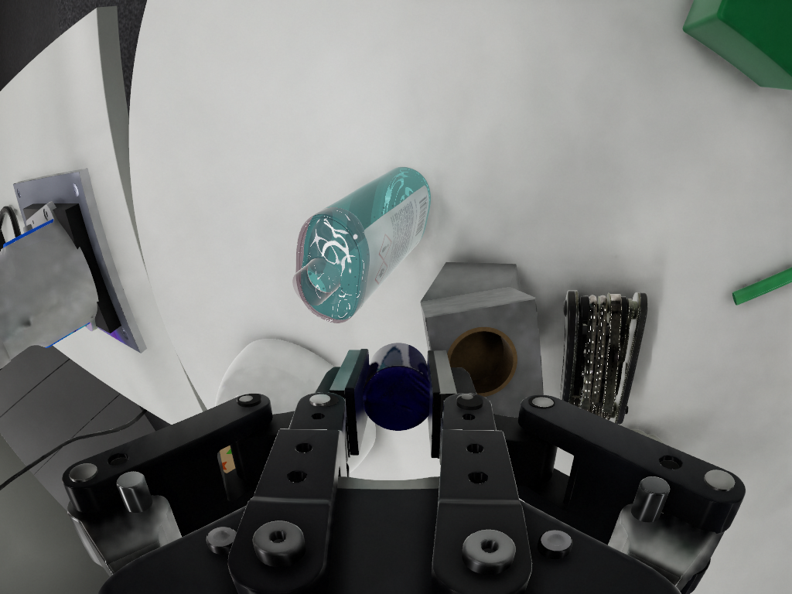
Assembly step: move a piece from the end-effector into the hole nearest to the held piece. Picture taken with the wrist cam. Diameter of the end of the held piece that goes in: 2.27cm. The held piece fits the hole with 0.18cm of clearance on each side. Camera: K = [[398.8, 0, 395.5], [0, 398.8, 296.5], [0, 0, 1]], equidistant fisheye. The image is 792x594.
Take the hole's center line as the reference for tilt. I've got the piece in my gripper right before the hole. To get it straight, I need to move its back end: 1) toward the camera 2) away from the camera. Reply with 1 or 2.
1

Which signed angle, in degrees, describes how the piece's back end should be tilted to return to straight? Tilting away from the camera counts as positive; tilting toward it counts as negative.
-3°

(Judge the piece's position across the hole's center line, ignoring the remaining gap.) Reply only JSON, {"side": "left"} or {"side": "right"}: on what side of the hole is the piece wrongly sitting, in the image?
{"side": "left"}
